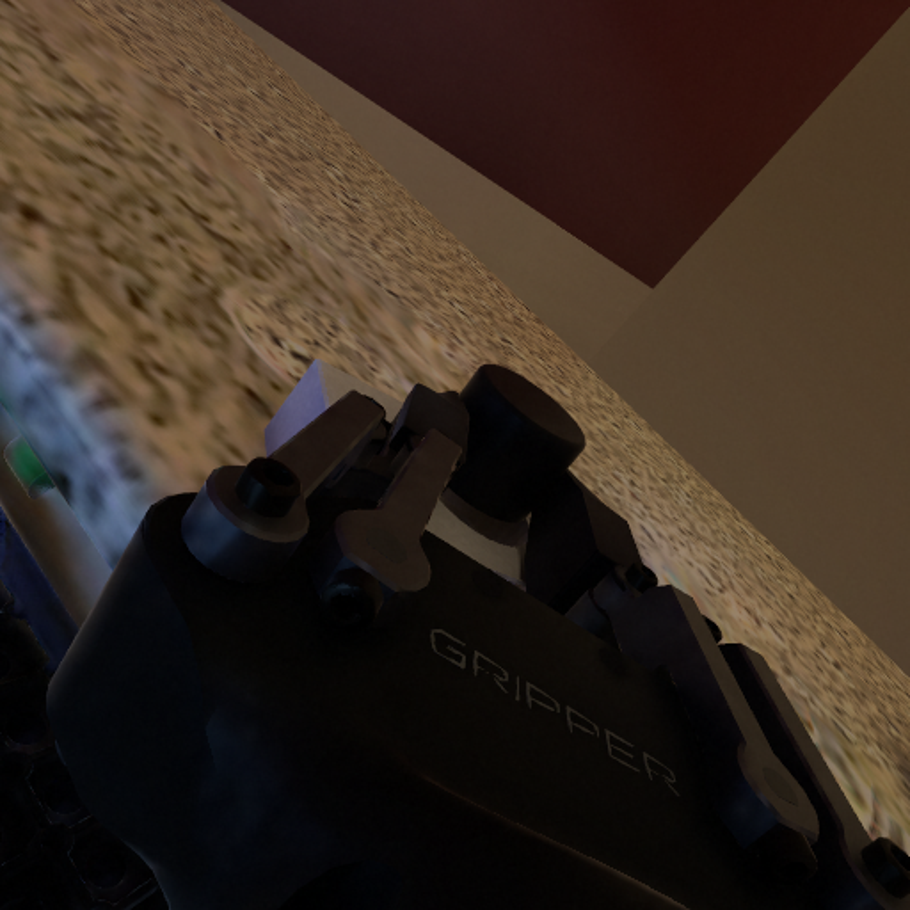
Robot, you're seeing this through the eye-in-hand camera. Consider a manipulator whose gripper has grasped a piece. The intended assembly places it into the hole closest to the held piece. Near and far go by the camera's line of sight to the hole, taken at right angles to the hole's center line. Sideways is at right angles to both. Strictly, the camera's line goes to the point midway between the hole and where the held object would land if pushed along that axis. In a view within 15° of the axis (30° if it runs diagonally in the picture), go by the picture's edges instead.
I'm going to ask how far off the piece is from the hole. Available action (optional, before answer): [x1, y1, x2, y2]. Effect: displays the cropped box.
[340, 390, 590, 640]
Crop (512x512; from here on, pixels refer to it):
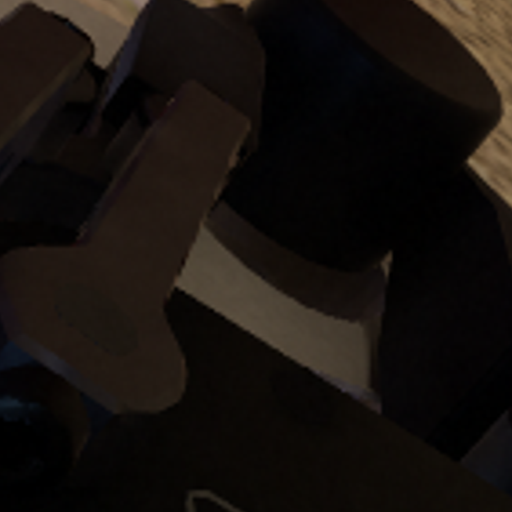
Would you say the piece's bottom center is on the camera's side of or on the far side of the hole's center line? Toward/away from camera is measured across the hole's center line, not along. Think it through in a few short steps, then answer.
Bottom at (279, 181), hole at (274, 207)
Gap along the axis ≈ 2.3 mm
Pushed straight in, it lands at (267, 194)
Its miss has a component of 5.7 px away from the camera
Scale that way ≈ 3.17 px/mm
Offset = 5.7 / 3.17 = 1.8 mm
=> Far side
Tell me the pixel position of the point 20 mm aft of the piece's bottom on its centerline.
(379, 54)
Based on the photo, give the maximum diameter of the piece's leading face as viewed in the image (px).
258 px
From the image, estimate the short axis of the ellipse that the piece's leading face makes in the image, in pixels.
96 px
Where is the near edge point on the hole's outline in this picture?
(232, 254)
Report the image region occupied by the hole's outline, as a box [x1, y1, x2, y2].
[154, 102, 388, 321]
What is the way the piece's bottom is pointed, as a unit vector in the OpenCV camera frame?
[-0.56, 0.74, 0.37]
